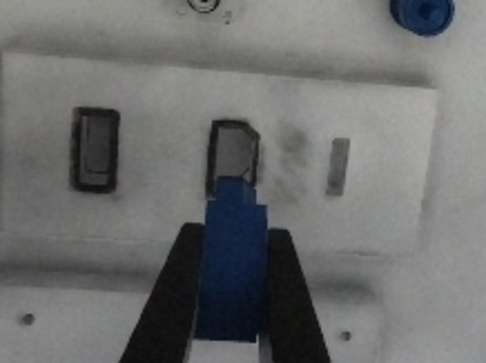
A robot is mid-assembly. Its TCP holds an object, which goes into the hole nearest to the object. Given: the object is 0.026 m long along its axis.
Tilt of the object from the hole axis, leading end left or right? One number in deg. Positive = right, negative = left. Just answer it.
2

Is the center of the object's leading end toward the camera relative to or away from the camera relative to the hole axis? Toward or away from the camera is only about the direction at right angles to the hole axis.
Toward

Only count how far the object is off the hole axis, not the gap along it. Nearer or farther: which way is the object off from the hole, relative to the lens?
Nearer

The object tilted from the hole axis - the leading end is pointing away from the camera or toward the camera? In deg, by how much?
15 deg toward

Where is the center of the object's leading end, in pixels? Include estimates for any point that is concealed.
(234, 208)

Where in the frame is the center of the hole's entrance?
(233, 161)

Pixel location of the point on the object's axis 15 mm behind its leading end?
(231, 258)

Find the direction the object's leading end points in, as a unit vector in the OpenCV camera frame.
[-0.03, -0.47, 0.88]

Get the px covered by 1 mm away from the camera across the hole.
3.5

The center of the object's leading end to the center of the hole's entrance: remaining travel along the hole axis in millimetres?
37.0 mm

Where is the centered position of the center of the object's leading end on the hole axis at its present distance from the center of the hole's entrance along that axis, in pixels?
(234, 220)

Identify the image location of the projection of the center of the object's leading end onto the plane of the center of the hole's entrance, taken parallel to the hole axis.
(234, 151)
